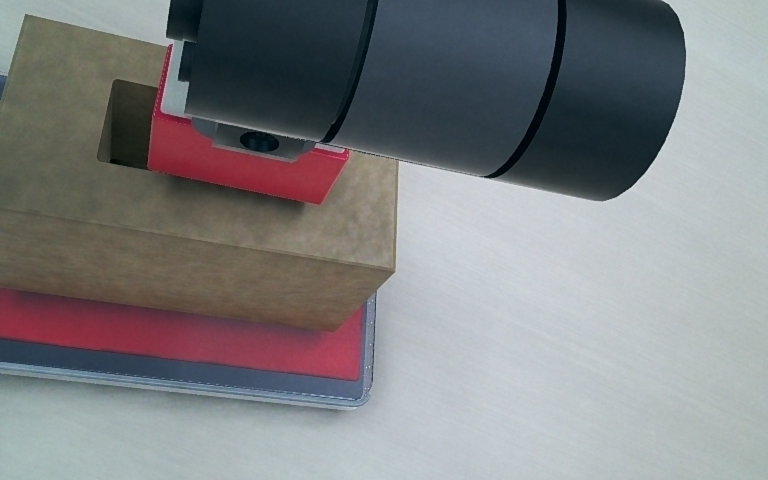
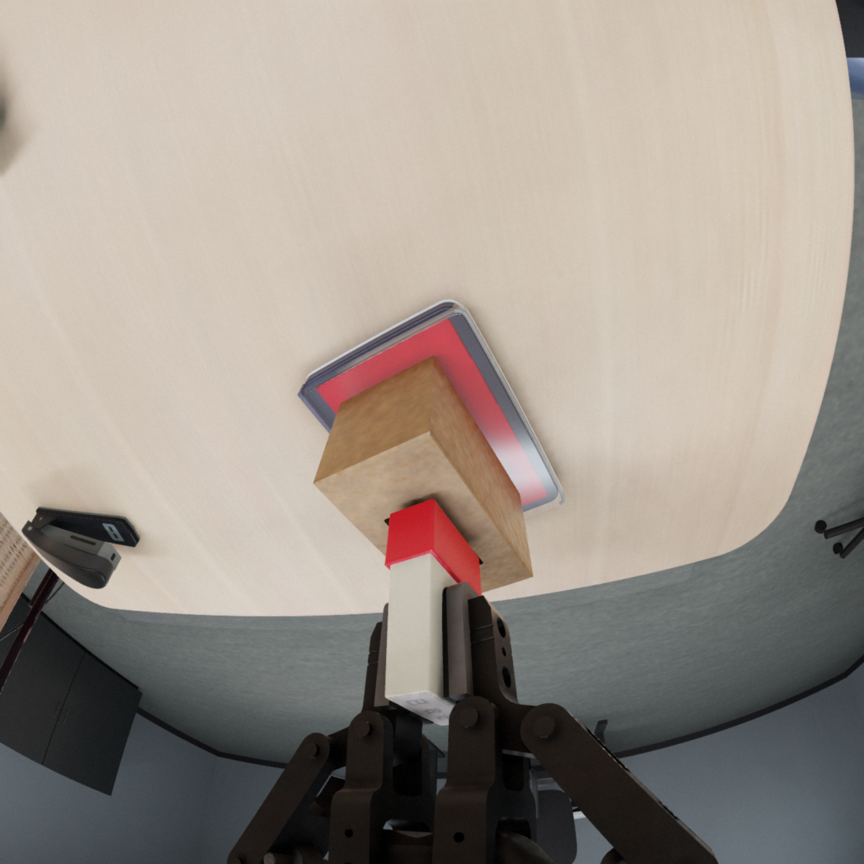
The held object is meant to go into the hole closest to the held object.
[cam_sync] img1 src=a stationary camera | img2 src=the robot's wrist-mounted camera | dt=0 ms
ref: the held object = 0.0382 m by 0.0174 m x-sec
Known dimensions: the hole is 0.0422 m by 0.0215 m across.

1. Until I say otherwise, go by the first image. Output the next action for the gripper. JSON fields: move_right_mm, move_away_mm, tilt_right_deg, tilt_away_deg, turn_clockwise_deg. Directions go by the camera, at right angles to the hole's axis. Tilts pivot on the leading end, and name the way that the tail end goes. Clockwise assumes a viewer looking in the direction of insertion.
{"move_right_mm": -9.5, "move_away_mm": 4.2, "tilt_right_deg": 1, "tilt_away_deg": 1, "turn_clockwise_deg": -2}
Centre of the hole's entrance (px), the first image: (202, 137)
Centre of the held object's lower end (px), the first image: (242, 154)
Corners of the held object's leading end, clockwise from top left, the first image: (161, 101), (329, 139), (321, 206), (146, 169)
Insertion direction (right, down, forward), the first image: [-0.33, 0.38, 0.87]
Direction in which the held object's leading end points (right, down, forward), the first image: [-0.32, 0.37, 0.87]
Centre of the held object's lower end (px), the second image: (436, 537)
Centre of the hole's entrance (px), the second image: (436, 543)
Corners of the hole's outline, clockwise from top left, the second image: (383, 520), (433, 501), (484, 563), (438, 577)
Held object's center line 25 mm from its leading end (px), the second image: (436, 595)
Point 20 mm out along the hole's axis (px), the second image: (435, 585)
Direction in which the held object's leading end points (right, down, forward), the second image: [0.01, -0.60, 0.80]
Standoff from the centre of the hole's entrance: 5.8 mm
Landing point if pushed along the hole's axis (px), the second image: (437, 526)
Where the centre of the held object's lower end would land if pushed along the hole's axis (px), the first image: (238, 166)
